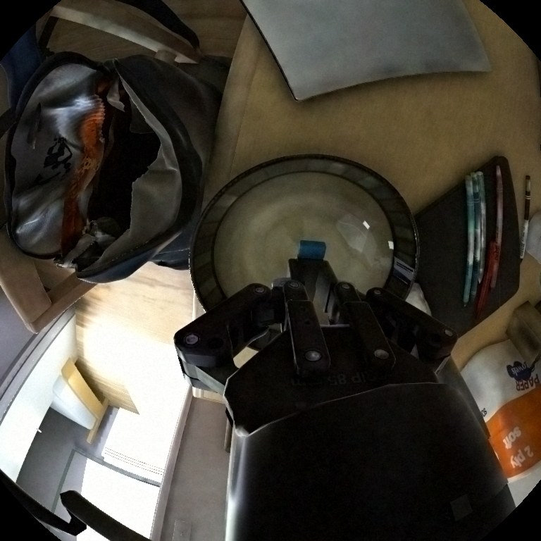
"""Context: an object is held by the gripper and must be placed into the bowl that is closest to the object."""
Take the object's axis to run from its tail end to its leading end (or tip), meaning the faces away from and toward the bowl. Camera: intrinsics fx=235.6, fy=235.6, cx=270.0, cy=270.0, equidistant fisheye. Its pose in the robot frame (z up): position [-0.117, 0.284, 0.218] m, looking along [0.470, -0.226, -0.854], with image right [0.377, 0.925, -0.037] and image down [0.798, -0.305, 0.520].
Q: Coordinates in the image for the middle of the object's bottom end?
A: x=305, y=279

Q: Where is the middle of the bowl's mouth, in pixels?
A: x=309, y=282

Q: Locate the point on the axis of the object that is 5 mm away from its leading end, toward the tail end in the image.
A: x=305, y=283

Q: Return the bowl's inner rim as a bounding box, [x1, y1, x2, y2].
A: [193, 160, 416, 356]

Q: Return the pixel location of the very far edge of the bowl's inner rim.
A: x=319, y=355

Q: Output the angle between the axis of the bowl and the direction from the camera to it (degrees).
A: 35 degrees

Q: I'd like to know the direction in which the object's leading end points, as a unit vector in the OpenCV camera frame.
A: [0.03, -0.64, 0.76]

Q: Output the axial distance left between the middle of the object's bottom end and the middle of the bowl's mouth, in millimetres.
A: 6.8 mm

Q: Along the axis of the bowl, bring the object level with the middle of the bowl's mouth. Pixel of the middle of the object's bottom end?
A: x=304, y=274

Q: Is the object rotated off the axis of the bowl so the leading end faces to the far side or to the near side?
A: near side

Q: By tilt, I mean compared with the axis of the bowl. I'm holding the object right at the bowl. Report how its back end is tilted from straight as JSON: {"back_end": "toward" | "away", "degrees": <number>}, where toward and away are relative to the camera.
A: {"back_end": "away", "degrees": 9}

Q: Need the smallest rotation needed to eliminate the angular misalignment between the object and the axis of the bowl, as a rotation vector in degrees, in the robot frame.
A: [-3, -8, 0]

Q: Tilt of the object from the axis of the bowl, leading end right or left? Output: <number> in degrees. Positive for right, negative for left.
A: 2

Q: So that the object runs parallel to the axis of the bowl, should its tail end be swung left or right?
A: right

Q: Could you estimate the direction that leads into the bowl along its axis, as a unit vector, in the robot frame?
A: [0.00, 0.00, -1.00]

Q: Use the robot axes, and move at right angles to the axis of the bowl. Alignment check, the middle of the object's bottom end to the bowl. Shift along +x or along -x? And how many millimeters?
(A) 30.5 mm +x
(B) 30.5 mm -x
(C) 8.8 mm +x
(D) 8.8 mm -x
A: C

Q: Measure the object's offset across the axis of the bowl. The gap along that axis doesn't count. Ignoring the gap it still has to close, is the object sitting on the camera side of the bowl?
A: Yes

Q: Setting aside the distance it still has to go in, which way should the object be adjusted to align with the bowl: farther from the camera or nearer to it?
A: Farther

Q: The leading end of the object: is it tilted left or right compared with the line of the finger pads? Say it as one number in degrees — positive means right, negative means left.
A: 1

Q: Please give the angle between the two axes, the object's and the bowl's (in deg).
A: 9 degrees
